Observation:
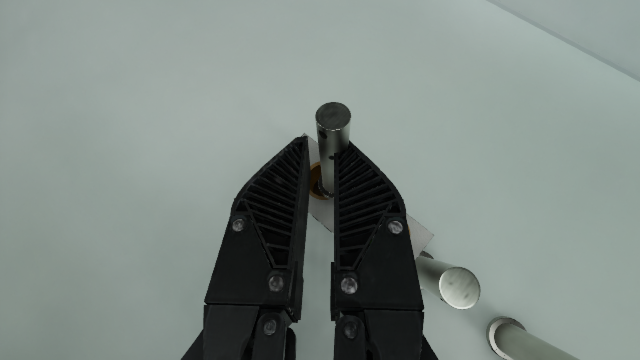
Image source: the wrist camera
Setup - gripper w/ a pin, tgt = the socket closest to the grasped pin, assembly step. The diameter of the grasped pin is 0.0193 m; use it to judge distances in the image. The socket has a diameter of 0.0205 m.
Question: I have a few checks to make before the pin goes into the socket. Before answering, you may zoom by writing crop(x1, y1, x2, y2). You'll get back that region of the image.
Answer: crop(240, 100, 380, 240)
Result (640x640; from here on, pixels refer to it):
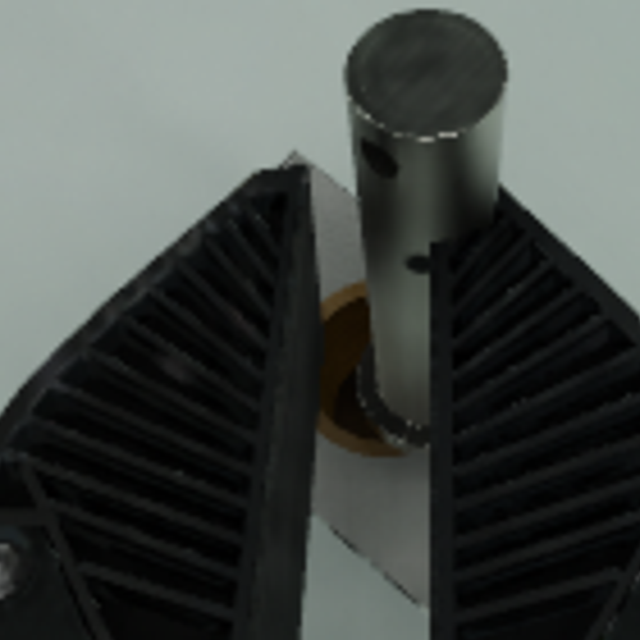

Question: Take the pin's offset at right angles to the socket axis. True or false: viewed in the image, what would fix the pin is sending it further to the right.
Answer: False

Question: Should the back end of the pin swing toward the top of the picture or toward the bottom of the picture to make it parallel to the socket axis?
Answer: Down

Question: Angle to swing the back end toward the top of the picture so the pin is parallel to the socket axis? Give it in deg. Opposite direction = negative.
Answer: -13.2

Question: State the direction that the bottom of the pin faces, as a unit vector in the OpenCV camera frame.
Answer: [0.06, 0.42, 0.90]

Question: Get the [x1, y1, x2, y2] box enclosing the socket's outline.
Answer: [308, 293, 458, 441]

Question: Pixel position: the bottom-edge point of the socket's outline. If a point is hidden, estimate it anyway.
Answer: [383, 441]

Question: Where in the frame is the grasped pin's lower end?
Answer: [429, 387]

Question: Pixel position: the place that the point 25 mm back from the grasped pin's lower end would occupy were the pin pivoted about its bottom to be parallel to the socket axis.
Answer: [427, 345]

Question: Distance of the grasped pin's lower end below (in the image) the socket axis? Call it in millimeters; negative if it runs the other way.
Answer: 3.6

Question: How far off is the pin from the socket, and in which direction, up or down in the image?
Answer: 3.6 mm down

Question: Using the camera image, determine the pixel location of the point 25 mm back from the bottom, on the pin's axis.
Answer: [428, 297]

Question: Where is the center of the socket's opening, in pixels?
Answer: [382, 366]

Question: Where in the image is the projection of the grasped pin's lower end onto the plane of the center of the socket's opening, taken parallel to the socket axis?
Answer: [429, 392]

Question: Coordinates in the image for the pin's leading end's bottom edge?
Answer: [430, 455]
